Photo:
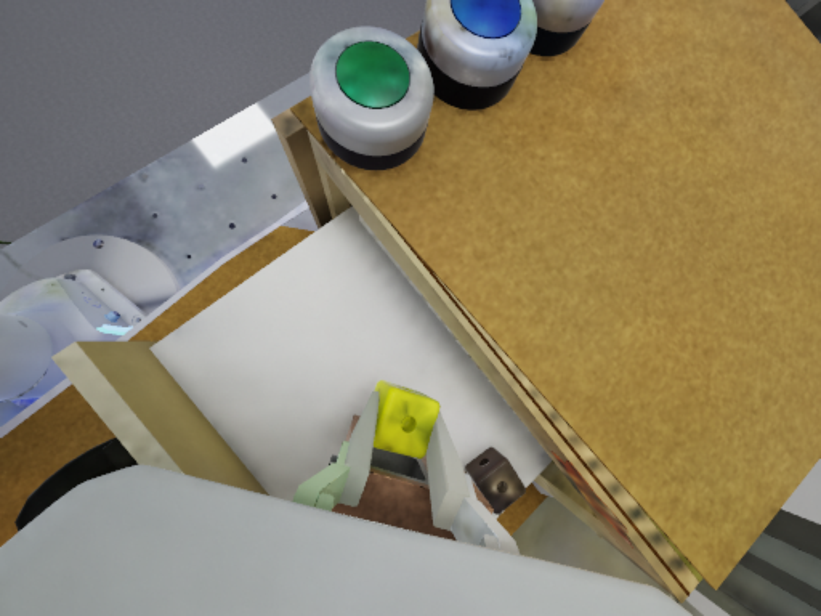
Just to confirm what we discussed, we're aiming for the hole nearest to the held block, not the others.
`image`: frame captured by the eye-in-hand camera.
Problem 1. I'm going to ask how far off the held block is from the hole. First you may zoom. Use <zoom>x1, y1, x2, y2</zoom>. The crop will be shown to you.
<zoom>280, 370, 450, 540</zoom>
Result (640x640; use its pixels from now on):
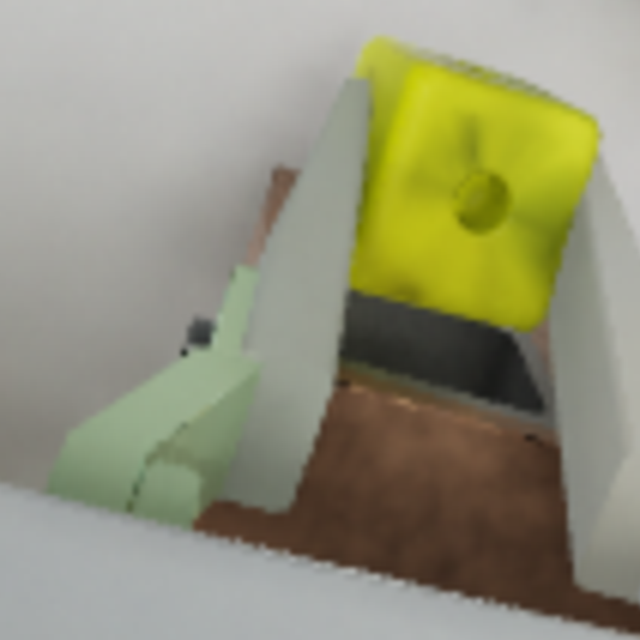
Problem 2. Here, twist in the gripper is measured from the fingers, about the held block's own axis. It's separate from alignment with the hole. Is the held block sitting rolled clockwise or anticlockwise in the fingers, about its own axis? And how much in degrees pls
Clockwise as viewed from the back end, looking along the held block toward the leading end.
12° anticlockwise
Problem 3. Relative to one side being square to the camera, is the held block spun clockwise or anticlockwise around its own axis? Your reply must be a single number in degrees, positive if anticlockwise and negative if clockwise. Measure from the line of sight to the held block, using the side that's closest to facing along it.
22
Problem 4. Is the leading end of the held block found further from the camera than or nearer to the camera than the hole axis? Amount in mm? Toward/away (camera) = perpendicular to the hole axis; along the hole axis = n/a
Hard to tell from this view: somewhere between 8.0 mm nearer and 5.0 mm further. A closer look or another angle would help.
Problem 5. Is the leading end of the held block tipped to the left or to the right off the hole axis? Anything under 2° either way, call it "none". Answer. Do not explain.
none
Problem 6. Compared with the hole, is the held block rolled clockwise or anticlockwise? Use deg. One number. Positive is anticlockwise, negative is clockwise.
12
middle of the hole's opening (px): (426, 340)
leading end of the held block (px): (414, 278)
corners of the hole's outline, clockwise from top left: (321, 275), (511, 331), (551, 418), (322, 352)
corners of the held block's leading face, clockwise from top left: (300, 222), (471, 267), (542, 341), (343, 292)
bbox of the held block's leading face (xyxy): [300, 222, 542, 341]
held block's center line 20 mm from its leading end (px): (454, 158)
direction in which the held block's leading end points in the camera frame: [-0.32, 0.93, -0.18]
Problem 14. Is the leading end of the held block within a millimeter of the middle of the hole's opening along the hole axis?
no
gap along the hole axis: 9.7 mm
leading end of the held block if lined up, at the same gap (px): (445, 282)
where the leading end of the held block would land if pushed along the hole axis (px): (395, 338)
